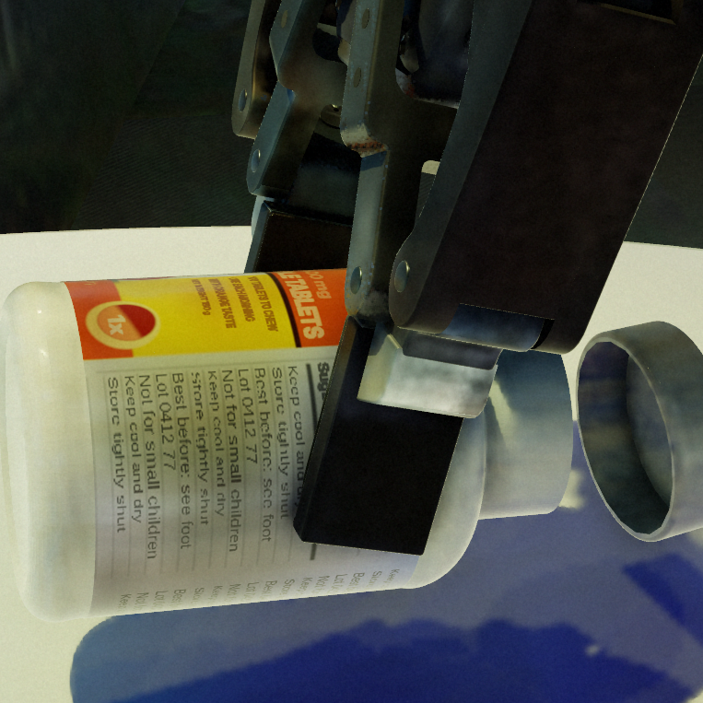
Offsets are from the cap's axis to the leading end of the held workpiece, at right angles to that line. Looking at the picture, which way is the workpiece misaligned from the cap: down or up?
Up
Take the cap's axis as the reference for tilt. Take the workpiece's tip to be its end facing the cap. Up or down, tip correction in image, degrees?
Up 9.3°
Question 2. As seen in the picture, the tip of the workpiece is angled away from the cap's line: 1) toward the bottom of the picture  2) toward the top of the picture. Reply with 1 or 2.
1
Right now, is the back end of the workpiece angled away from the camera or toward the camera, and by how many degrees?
Away from the camera, 2.3 degrees
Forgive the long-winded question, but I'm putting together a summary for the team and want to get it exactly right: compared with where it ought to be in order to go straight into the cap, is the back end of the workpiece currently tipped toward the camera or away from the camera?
Away
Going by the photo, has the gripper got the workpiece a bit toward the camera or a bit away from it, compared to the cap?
A bit toward the camera, 6.2 mm.
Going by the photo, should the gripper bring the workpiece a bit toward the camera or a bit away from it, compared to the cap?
A bit away from the camera, 6.2 mm.
